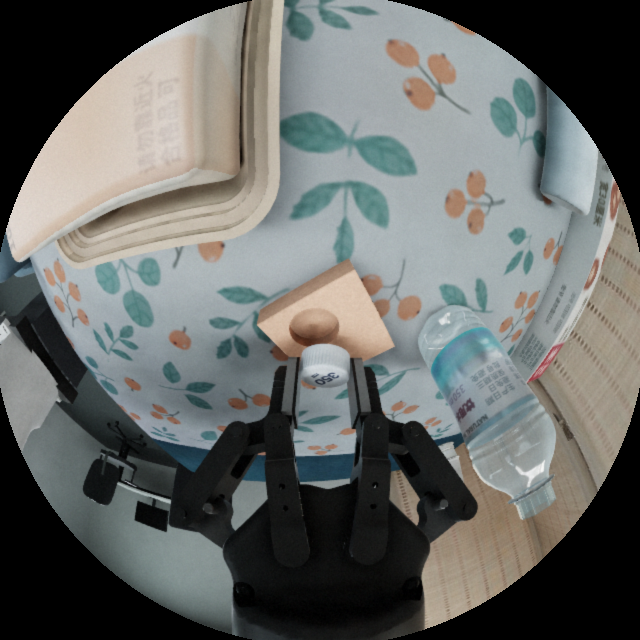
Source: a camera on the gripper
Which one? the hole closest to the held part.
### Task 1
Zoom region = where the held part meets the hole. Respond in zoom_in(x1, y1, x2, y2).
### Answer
zoom_in(270, 280, 390, 400)
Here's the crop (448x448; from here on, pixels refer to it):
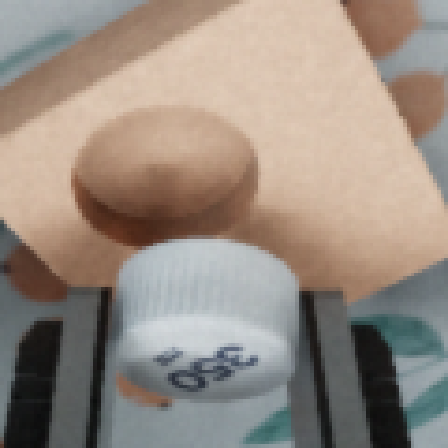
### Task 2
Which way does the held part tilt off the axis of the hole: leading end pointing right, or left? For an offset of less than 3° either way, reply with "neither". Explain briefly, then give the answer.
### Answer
Leading end at (207, 288)
10 mm back along its center line: (204, 342)
If it were straight, that would be at (214, 334)
The difference has a component of 10.7 px left
At about 6.4 px/mm, that's 10.7 / 6.4 = 1.7 mm
Its tail end leans asin(1.7 / 10) = 10° that way, so its leading end points right
=> Right
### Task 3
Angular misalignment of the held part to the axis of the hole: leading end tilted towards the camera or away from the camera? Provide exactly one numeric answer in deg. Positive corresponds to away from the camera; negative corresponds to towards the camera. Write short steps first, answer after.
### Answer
Leading end at (207, 288)
10 mm back along its center line: (204, 342)
If it were straight, that would be at (214, 334)
The difference has a component of 7.6 px away from the camera
At about 4.03 px/mm, that's 7.6 / 4.03 = 1.9 mm
Its tail end leans asin(1.9 / 10) = 11° that way, so its leading end points towards the camera
=> -11
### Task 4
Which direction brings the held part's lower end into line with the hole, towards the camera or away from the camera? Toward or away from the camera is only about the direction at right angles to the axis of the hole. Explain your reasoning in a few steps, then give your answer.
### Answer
Leading end at (207, 288), hole at (165, 182)
Gap along the axis ≈ 15.9 mm
Pushed straight in, it lands at (198, 223)
Its miss has a component of 44.3 px away from the camera
Scale that way ≈ 4.33 px/mm
Offset = 44.3 / 4.33 = 10.2 mm
=> Towards
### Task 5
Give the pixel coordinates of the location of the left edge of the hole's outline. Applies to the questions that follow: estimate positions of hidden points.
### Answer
(72, 194)
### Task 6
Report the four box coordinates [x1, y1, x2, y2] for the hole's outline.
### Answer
[71, 105, 259, 250]
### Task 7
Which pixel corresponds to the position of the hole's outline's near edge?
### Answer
(155, 105)
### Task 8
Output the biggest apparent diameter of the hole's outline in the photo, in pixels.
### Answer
188 px
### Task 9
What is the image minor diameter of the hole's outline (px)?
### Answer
145 px
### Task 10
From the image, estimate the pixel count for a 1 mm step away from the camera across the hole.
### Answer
4.5
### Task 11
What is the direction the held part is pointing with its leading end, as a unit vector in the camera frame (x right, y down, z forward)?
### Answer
[0.07, -0.75, 0.65]
